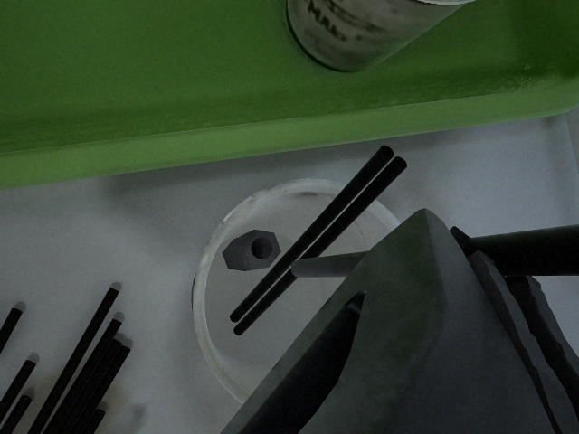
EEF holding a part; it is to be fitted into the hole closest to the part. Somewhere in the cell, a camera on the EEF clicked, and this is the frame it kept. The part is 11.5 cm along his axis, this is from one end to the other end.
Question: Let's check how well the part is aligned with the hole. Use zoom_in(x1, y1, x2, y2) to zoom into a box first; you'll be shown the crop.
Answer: zoom_in(200, 170, 380, 350)
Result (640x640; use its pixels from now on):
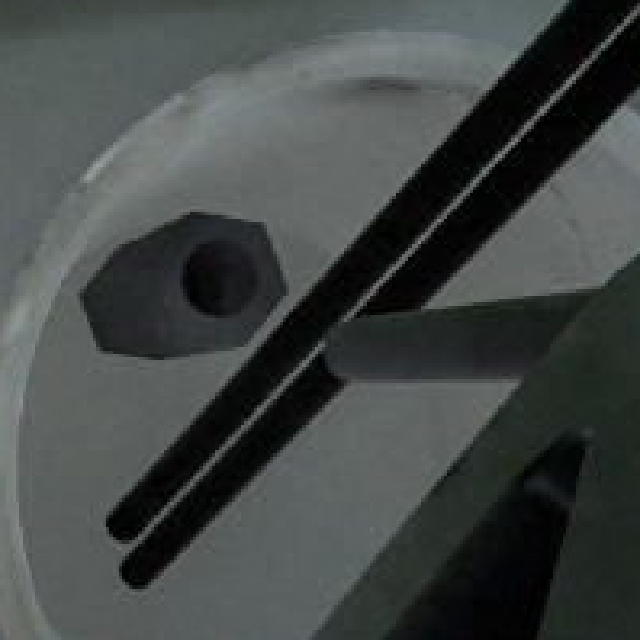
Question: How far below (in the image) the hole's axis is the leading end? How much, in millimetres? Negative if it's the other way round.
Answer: 9
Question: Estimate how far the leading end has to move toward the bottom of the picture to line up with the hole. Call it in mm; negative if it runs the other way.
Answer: -9
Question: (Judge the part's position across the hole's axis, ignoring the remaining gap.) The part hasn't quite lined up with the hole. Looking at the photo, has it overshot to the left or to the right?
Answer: It has overshot to the left.
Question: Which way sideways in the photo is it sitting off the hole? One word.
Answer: left
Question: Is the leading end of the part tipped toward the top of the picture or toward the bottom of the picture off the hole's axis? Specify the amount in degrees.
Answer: 0.9° up
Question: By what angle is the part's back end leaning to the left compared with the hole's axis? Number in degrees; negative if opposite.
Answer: 1.4
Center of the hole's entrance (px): [220, 278]
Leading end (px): [353, 350]
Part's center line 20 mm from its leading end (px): [437, 345]
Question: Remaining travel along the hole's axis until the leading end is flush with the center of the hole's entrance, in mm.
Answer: Hard to tell from nearly end-on: about 44 to 65 mm. A look from the side would settle it.
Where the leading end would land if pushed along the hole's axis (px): [184, 371]
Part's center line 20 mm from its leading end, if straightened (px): [445, 339]
